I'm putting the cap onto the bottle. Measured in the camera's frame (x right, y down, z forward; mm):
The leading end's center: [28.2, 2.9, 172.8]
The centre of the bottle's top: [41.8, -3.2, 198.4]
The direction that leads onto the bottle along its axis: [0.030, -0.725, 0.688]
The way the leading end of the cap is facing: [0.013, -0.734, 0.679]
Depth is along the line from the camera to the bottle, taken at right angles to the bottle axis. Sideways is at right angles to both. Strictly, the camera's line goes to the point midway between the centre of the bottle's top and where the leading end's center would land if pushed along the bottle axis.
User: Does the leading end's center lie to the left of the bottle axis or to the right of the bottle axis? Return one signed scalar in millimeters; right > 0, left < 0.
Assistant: -9.3
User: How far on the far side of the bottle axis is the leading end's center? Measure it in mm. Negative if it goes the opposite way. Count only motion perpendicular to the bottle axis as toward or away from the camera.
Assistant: -16.9
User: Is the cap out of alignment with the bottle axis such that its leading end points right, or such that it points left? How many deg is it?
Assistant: 1° left
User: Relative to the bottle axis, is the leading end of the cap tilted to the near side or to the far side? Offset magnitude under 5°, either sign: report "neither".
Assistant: neither
